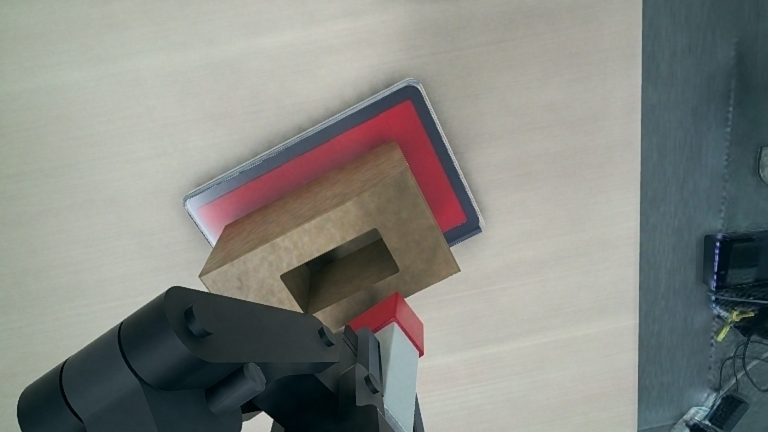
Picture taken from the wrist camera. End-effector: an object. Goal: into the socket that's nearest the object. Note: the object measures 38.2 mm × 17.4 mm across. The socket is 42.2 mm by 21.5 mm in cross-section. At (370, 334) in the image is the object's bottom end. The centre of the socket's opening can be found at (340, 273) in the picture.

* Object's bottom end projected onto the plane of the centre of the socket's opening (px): (368, 317)
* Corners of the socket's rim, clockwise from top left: (278, 275), (376, 226), (400, 271), (306, 317)
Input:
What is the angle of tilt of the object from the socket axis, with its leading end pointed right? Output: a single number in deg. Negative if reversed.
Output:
+8.6
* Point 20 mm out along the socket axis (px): (340, 299)
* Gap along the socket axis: 12 mm
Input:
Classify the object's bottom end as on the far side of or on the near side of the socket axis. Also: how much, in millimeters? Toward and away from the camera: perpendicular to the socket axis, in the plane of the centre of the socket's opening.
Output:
21 mm to the far side
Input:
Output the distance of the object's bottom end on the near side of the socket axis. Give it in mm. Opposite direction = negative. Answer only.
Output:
-21
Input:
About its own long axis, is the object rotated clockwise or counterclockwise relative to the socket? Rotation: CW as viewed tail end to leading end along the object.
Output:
Counterclockwise
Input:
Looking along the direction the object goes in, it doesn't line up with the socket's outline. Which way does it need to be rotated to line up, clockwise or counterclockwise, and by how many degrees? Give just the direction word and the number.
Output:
clockwise 9.7
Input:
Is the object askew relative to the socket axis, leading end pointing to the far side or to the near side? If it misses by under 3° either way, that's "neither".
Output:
Far side
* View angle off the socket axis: 27.4°
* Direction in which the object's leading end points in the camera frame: [0.07, -0.25, 0.97]
